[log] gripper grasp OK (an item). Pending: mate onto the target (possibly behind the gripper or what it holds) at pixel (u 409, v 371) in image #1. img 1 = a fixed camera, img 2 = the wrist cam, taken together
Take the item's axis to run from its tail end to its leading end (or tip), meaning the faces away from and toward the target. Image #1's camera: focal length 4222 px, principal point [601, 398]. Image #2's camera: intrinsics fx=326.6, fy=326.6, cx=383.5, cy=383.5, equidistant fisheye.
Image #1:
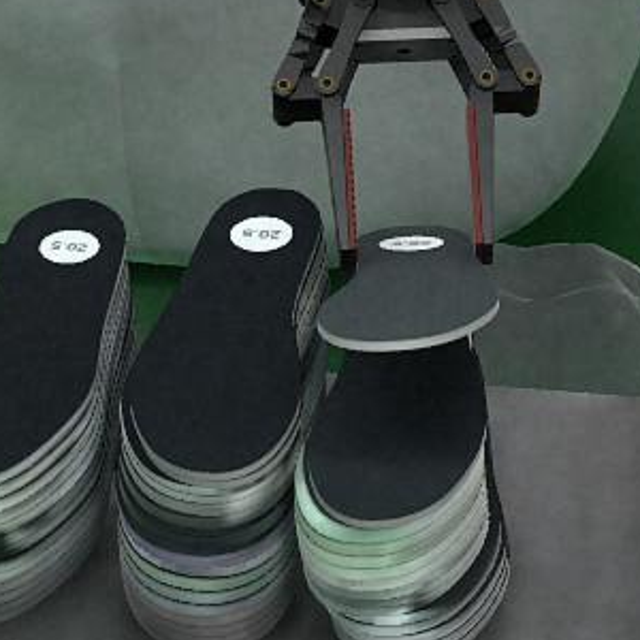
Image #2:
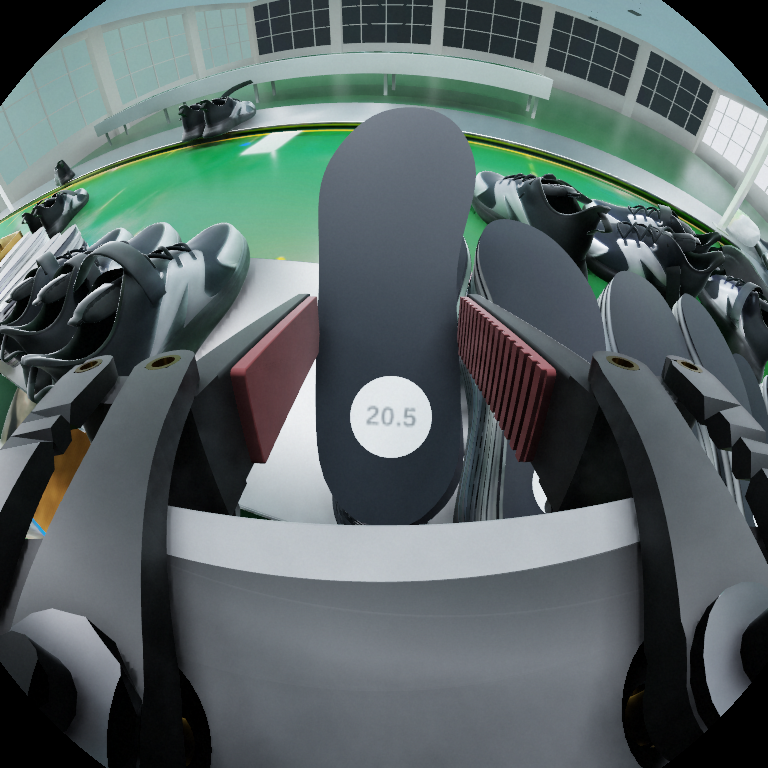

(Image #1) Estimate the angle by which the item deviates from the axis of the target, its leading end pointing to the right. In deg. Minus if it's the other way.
1

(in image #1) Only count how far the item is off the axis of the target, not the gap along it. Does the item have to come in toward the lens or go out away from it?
in

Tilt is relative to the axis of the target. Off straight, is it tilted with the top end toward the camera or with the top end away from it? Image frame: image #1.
Top away
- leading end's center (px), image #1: [420, 289]
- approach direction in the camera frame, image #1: [0.00, 0.83, 0.56]
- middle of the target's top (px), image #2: [398, 300]
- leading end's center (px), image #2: [387, 246]
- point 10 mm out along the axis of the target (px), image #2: [398, 286]
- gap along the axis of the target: 39.7 mm
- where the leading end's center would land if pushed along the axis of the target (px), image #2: [386, 307]
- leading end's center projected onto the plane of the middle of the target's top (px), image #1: [422, 364]
